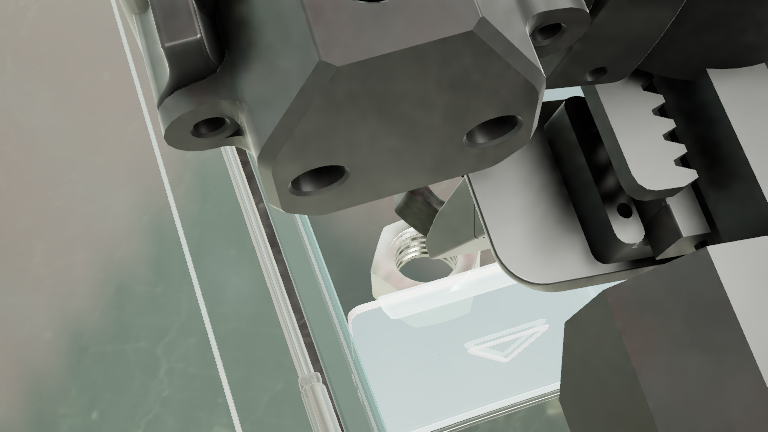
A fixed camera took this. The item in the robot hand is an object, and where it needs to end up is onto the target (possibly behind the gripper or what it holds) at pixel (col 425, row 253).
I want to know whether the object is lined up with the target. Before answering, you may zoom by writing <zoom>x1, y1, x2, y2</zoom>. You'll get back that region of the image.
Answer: <zoom>300, 90, 560, 350</zoom>
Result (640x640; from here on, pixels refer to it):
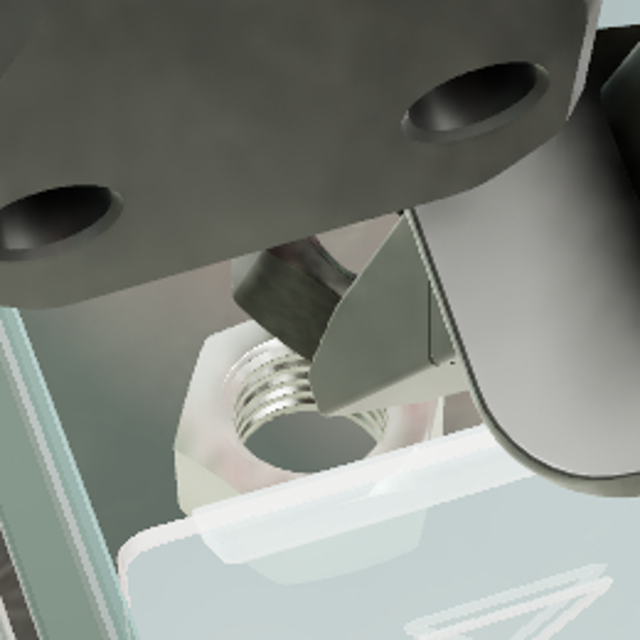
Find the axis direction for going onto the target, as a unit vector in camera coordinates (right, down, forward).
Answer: [0.04, 0.62, 0.78]
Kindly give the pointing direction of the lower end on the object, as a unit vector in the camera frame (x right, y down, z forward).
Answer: [-0.29, 0.44, 0.85]
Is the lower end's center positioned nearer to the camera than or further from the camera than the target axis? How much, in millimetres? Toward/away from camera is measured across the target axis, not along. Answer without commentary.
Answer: 1.7 mm further
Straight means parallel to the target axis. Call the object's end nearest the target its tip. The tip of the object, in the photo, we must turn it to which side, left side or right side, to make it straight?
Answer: right
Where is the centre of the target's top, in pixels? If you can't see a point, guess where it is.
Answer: [309, 403]
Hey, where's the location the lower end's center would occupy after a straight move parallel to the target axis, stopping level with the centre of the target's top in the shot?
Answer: [343, 388]
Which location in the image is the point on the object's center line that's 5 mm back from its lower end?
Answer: [362, 240]
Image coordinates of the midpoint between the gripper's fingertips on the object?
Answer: [335, 276]
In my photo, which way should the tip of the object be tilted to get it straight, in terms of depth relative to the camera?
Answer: Toward the camera
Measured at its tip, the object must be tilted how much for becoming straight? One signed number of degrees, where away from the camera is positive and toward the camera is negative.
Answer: -11°
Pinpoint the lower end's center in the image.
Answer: [343, 267]
